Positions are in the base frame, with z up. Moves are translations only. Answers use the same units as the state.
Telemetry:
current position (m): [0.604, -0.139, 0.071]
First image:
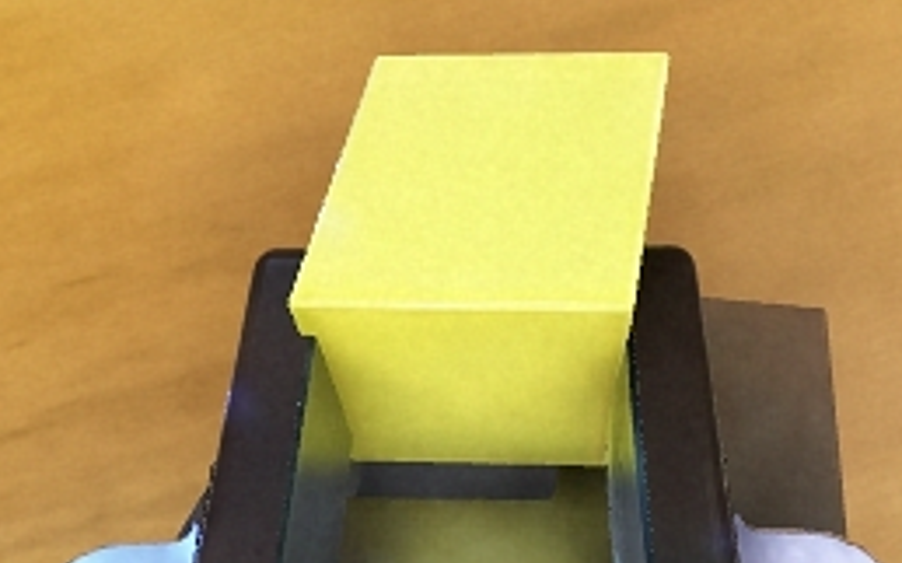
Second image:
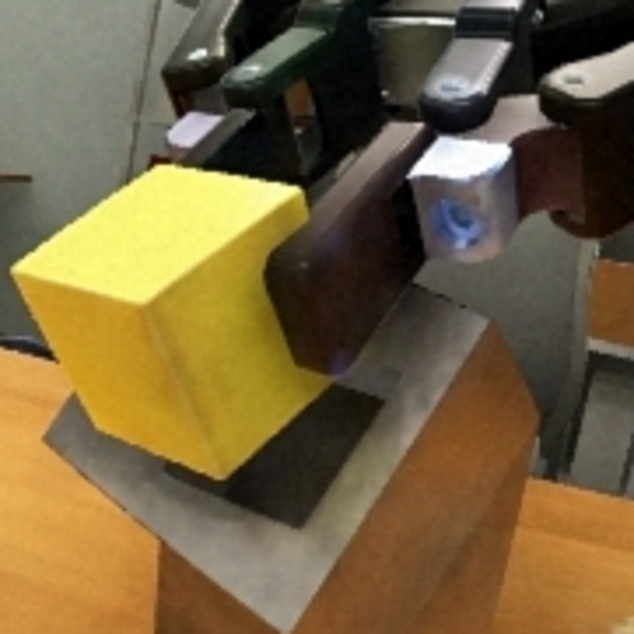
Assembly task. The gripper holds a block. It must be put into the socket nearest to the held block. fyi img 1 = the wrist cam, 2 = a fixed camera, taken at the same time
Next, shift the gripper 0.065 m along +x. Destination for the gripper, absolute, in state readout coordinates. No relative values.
[0.669, -0.139, 0.071]
